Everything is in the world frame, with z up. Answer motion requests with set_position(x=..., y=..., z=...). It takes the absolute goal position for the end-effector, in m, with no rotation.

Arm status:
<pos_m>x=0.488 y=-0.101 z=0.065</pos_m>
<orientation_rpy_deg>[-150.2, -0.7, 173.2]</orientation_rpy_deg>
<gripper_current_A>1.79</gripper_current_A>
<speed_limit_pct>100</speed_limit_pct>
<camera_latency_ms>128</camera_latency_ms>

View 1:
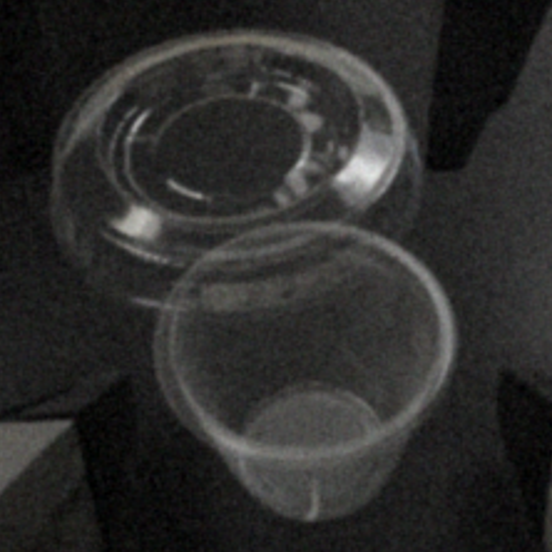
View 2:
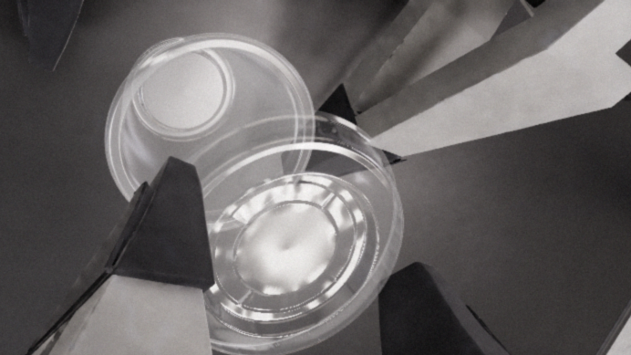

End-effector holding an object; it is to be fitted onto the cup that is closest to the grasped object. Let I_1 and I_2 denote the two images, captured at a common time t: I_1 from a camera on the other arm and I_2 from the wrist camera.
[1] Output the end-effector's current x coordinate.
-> 0.488 m
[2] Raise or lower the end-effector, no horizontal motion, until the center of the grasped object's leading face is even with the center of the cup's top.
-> set_position(x=0.488, y=-0.101, z=0.038)
